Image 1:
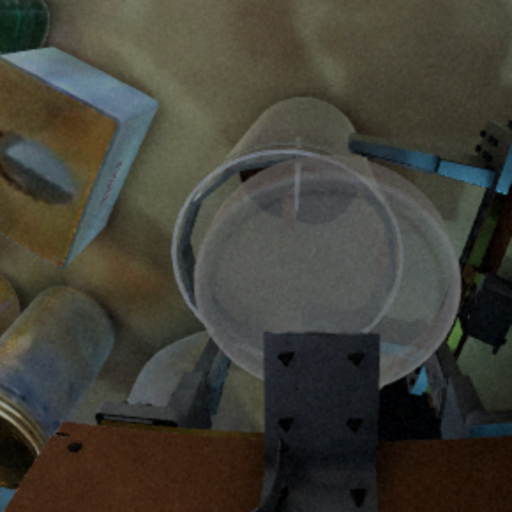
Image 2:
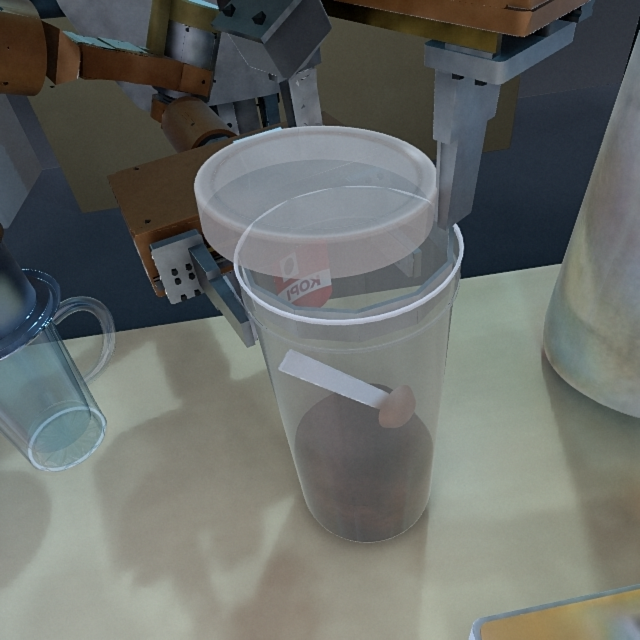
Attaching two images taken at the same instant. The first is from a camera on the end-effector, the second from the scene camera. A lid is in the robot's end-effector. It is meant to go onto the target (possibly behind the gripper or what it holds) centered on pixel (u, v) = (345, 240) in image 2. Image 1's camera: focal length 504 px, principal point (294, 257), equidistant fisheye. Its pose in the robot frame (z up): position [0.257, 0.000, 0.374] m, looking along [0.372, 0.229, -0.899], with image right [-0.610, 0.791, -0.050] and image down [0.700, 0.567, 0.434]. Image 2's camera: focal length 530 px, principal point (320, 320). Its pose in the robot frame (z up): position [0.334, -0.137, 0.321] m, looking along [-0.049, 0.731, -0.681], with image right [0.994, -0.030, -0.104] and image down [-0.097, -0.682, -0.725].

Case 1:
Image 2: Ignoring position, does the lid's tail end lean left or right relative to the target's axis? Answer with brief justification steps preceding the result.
Leading end at (317, 209)
10 mm back along its center line: (316, 188)
If it were straight, that would be at (314, 188)
The difference has a component of 2.0 px right
At about 2.44 px/mm, that's 2.0 / 2.44 = 0.8 mm
Its tail end leans asin(0.8 / 10) = 5° that way, so its leading end points left
Answer: Right

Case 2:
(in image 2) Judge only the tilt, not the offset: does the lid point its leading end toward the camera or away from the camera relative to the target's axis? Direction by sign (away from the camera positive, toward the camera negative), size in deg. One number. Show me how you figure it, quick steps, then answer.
Leading end at (317, 209)
10 mm back along its center line: (316, 188)
If it were straight, that would be at (314, 188)
The difference has a component of 0.3 px away from the camera
At about 1.22 px/mm, that's 0.3 / 1.22 = 0.2 mm
Its tail end leans asin(0.2 / 10) = 1° that way, so its leading end points toward the camera
Answer: -1

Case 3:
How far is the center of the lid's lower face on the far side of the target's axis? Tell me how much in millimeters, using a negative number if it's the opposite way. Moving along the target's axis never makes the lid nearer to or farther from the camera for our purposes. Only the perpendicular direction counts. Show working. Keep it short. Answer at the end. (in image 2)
Image 2: leading end at (317, 209), target at (345, 240)
Image 1: leading end at (327, 275), target at (286, 266)
Let g be the gap along the axis, d the offset away from image 2's camera, and s the offset to the right in image 2
s ≈ -10.4 mm
In image 2 it looks 14.0 mm out along the axis: 0.82 g + 0.57 d + 0.02 s = 14.0
In image 1 it looks 16.3 mm across the axis (right is positive): 0.87 d - 0.49 s = 16.3
Solving: g = 8.4 mm, d = 12.9 mm
Answer: 12.9
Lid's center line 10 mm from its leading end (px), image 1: (327, 290)
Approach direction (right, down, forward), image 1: [0.05, -0.43, 0.90]
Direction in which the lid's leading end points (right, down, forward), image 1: [0.08, -0.51, 0.86]
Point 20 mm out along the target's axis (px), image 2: (341, 198)
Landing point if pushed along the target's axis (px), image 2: (319, 226)
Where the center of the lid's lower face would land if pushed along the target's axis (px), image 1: (327, 265)
